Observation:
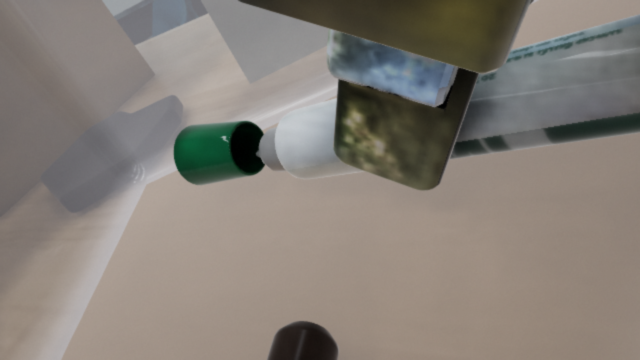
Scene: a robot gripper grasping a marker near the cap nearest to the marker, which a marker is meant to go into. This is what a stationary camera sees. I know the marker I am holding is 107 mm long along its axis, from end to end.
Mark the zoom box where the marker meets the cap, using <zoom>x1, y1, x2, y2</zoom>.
<zoom>180, 40, 380, 240</zoom>
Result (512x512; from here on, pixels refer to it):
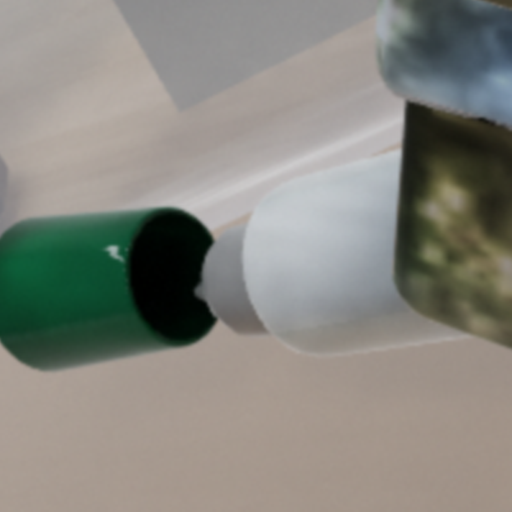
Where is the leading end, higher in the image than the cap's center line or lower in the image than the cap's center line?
lower
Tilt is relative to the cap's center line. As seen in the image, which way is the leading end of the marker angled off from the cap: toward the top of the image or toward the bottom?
bottom
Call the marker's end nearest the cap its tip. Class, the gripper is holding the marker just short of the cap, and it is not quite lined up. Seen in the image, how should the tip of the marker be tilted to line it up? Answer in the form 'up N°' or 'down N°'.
up 3°
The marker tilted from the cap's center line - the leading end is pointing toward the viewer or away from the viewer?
away
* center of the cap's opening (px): (178, 276)
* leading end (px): (197, 292)
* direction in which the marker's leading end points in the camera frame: [-0.75, 0.10, 0.65]
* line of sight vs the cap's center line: 45°
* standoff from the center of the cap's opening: 1.3 mm
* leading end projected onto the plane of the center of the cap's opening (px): (188, 293)
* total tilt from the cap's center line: 4°
